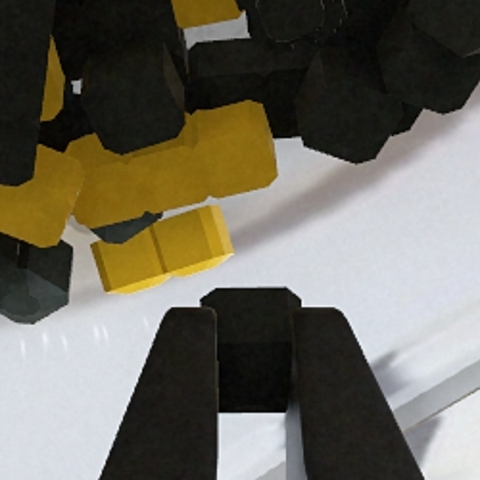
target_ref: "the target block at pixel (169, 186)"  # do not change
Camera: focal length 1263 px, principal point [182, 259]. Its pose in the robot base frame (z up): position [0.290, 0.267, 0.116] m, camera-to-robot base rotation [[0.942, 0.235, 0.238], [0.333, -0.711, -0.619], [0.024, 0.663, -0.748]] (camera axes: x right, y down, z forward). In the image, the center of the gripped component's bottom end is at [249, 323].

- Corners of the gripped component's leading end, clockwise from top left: [199, 287], [301, 286], [297, 357], [200, 358]
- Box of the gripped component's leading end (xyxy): [199, 286, 301, 358]
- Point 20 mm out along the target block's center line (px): [173, 327]
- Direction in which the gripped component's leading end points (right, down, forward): [0.00, -0.67, 0.74]
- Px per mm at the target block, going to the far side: 7.9
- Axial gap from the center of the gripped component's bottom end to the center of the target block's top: 0.0221 m
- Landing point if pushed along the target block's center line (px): [235, 165]
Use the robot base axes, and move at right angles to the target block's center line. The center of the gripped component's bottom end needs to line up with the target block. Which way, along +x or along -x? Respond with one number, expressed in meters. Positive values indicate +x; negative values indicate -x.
-0.0053
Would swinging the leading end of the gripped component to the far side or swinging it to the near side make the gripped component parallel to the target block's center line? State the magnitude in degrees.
0 degrees
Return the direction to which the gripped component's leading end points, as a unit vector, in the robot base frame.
[0.02, 0.01, -1.00]
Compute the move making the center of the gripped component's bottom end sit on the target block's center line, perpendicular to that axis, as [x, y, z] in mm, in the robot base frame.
[-5.3, -4.5, 0.0]
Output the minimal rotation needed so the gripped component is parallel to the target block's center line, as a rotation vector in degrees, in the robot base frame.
[-1, 1, 0]
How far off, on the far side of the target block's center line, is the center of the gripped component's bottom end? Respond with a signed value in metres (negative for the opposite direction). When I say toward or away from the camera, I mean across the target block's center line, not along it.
-0.0021
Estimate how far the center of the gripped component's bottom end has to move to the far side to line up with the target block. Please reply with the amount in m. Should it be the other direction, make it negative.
0.0021
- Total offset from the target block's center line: 0.0069 m
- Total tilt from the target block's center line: 2 degrees
